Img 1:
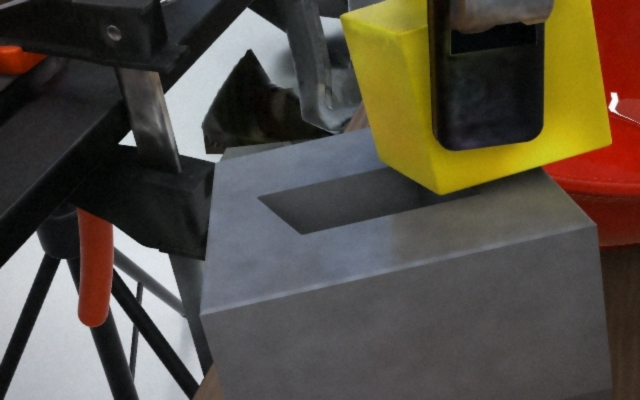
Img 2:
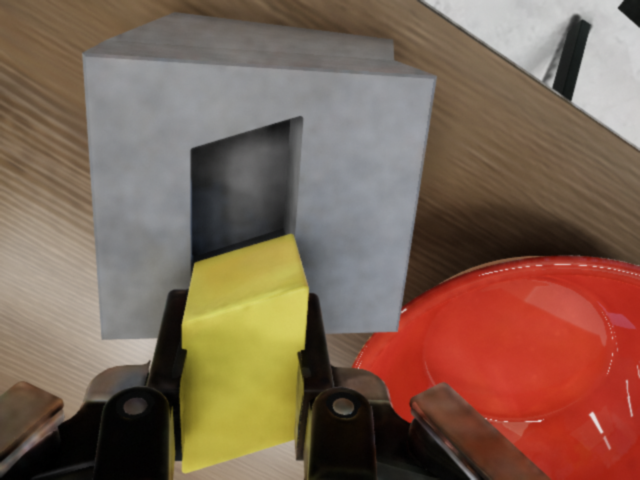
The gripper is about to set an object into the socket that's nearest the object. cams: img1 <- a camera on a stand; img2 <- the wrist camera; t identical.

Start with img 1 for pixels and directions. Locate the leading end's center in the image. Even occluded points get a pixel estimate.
(489,153)
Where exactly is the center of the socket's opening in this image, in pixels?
(361,195)
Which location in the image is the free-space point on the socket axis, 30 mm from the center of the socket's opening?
(336,71)
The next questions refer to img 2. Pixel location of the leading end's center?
(242,312)
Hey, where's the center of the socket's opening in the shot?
(244,206)
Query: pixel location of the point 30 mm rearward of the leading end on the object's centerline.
(240,367)
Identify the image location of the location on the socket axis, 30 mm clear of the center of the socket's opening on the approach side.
(253,251)
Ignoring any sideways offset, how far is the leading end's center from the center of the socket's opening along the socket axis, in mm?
3.2 mm
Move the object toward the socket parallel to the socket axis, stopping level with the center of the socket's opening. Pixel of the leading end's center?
(241,307)
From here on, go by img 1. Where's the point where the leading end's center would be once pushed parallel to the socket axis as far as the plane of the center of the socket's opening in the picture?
(490,165)
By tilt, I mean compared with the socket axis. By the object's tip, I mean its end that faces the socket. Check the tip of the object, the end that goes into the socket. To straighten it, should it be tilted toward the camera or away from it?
Toward the camera
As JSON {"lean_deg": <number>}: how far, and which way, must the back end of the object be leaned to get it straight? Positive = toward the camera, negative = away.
{"lean_deg": -5}
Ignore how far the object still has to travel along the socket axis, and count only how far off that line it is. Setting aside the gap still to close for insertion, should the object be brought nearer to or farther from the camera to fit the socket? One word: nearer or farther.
nearer
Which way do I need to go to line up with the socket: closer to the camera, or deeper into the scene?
Closer to the camera.
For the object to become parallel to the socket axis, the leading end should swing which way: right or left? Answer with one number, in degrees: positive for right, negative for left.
-4
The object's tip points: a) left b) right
b
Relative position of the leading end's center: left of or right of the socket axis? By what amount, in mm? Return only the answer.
Right, 30.5 mm
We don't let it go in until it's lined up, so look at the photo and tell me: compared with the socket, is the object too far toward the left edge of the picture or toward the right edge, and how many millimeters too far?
Toward the right edge, 30.5 mm
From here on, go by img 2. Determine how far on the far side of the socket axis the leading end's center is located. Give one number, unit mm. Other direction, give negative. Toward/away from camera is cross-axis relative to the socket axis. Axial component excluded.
30.3
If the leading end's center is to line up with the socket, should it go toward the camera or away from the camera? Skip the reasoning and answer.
Toward
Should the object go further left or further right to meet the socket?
right
